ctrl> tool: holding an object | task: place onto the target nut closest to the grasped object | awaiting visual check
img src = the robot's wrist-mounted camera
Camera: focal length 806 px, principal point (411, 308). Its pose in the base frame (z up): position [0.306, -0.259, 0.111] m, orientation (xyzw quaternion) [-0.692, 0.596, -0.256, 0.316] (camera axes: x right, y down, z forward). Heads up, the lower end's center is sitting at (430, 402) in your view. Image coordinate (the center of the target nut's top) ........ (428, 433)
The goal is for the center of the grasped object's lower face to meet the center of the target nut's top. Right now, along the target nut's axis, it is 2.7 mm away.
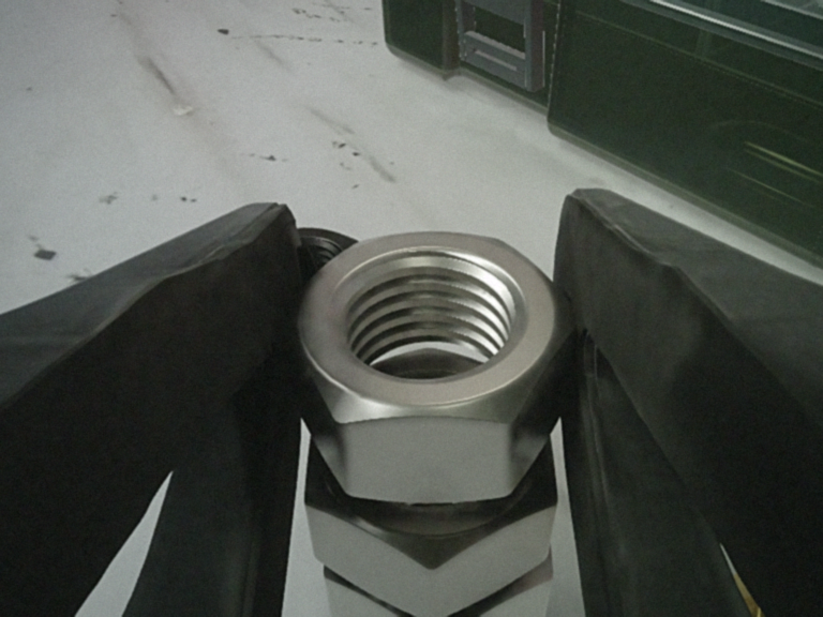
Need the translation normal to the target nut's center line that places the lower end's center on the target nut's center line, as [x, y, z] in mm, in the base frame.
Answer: [-1.6, 0.0, 0.0]
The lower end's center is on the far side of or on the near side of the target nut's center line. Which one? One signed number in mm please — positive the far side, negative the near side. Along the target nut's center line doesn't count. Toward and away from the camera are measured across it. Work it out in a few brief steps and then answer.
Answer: Lower end at (430, 402), target nut at (428, 433)
Gap along the axis ≈ 2.7 mm
Pushed straight on, it lands at (430, 420)
Its miss has a component of 12.8 px to the far side
Scale that way ≈ 8.01 px/mm
Offset = 12.8 / 8.01 = 1.6 mm
Answer: 1.6
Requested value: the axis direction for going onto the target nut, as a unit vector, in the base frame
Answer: [0.00, 0.00, -1.00]
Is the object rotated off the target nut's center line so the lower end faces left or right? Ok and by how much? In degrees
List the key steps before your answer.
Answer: Lower end at (430, 402)
10 mm back along its center line: (427, 326)
If it were straight, that would be at (429, 326)
The difference has a component of 2.4 px left
At about 11.44 px/mm, that's 2.4 / 11.44 = 0.2 mm
Its top leans asin(0.2 / 10) = 1° that way, so its lower end points right
Answer: right, 1°
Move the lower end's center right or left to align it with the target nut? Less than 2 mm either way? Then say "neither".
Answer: neither
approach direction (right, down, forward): [0.02, 0.74, 0.67]
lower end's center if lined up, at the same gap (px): (428, 415)
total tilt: 1°
